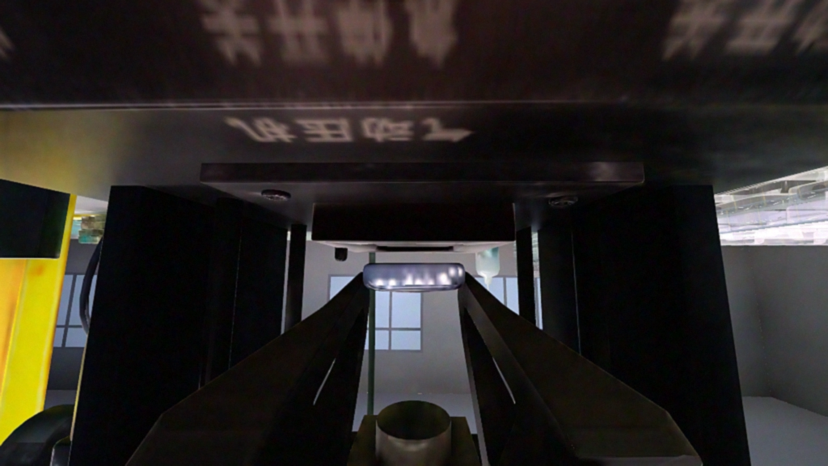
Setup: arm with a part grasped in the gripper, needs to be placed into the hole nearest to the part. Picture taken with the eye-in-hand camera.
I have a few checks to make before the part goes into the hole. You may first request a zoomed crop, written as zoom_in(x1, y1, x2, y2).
zoom_in(240, 110, 520, 390)
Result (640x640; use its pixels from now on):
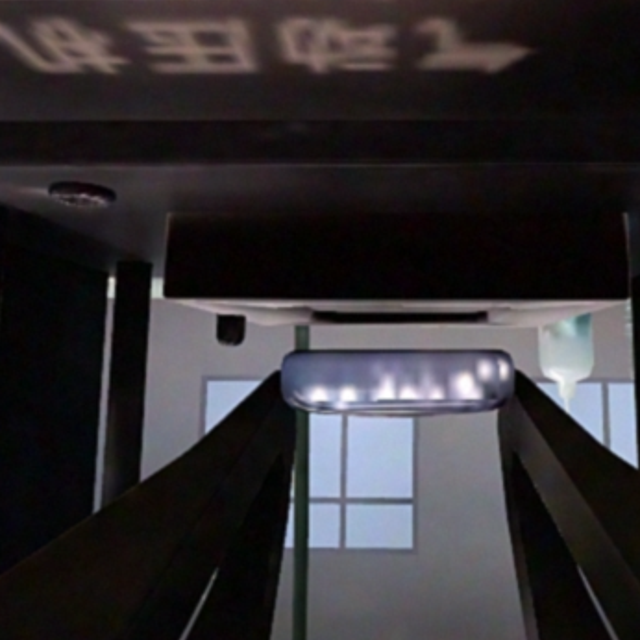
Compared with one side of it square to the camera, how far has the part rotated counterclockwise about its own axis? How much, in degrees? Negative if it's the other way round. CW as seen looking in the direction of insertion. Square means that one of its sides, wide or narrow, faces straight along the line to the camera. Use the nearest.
-2
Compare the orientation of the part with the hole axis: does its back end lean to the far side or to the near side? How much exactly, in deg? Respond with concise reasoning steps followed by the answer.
If it were straight, the part would be seen about 89° from end-on
It's seen about 89° from end-on
Its back end leans 89 - 89 = 0°
Answer: 0°
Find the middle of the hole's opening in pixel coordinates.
(399, 316)
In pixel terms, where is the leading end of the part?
(395, 351)
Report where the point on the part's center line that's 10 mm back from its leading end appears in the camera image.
(395, 405)
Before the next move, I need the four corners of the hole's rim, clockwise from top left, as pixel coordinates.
(269, 305), (524, 306), (490, 324), (312, 323)
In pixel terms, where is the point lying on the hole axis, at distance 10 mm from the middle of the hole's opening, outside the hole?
(398, 360)
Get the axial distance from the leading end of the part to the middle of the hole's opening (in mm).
8.4 mm
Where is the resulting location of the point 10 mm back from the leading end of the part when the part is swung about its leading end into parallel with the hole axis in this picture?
(395, 405)
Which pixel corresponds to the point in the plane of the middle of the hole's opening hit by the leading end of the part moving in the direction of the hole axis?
(395, 307)
